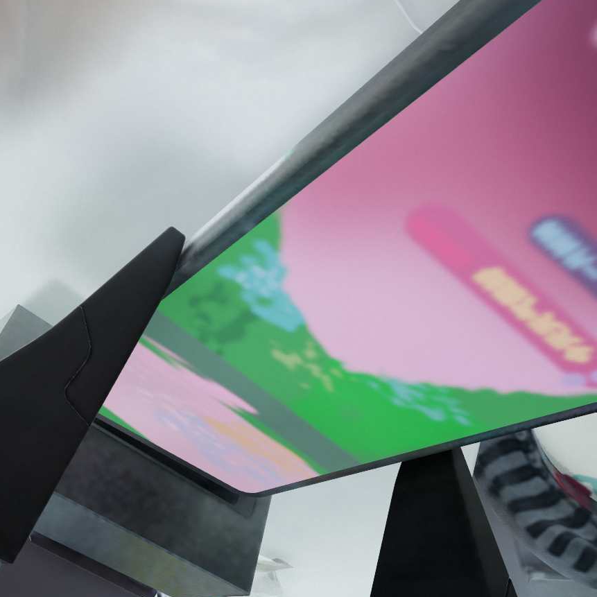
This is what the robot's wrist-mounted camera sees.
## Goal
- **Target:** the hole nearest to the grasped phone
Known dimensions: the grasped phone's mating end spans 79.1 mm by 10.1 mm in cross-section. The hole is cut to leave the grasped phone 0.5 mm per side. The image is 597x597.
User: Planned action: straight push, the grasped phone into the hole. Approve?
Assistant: No. Tilt the grasped phone's rear end 2.6 deg down in the image and 4.3 deg away from the camera, pivoting on its leading end. Then push it straight in.
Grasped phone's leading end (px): [155, 434]
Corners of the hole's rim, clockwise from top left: [49, 354], [244, 476], [236, 507], [32, 385]
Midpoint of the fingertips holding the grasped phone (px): [323, 345]
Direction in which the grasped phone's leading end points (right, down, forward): [-0.58, 0.38, 0.72]
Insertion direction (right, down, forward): [-0.65, 0.35, 0.68]
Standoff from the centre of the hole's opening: 4.0 mm
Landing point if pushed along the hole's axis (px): [148, 437]
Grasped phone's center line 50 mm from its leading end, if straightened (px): [262, 394]
